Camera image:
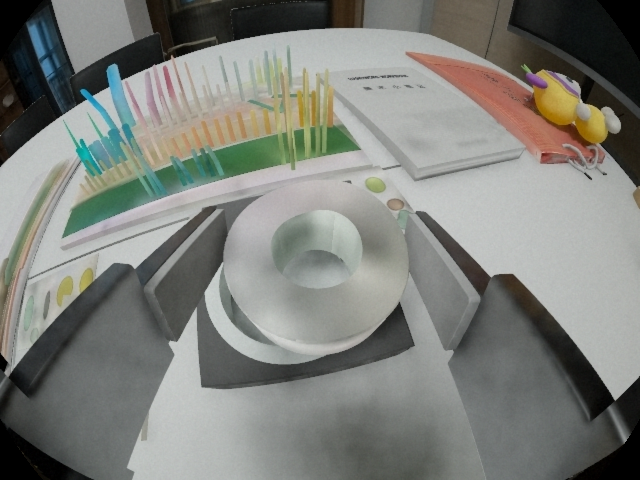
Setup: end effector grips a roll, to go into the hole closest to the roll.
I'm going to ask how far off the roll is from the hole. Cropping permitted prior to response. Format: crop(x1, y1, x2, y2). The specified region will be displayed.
crop(190, 90, 530, 430)
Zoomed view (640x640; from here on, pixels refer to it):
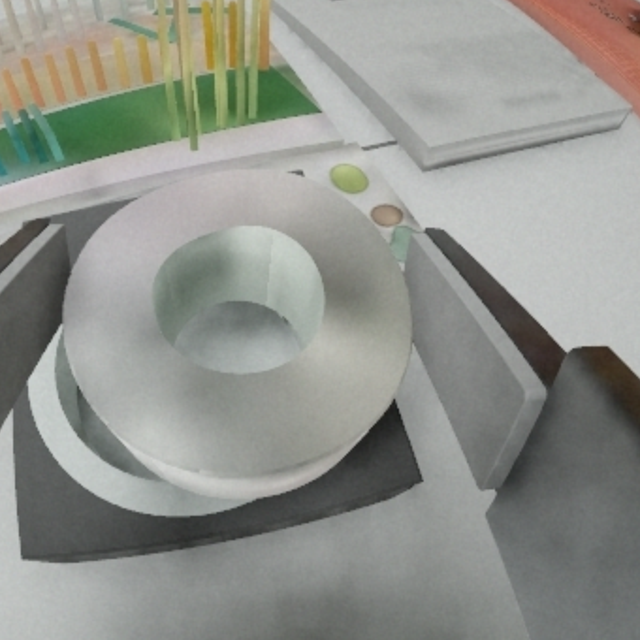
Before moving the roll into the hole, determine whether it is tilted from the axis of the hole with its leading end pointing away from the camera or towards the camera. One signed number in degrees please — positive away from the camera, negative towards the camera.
0.8
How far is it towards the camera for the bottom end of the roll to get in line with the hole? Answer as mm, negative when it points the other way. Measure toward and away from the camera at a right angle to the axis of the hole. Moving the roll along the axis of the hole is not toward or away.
-7.7
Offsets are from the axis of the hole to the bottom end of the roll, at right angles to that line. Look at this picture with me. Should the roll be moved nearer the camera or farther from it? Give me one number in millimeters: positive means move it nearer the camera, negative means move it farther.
-7.7 mm
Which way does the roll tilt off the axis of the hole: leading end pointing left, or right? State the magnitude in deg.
1.4 deg left
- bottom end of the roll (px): (239, 358)
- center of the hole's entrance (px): (180, 350)
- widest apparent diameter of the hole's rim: 260 px
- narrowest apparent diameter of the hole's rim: 234 px
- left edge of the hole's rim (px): (54, 372)
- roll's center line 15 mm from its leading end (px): (239, 328)
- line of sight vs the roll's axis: 24.1 deg
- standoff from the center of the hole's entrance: 5.7 mm
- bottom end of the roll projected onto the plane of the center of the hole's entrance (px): (239, 368)
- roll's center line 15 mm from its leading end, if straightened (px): (237, 328)
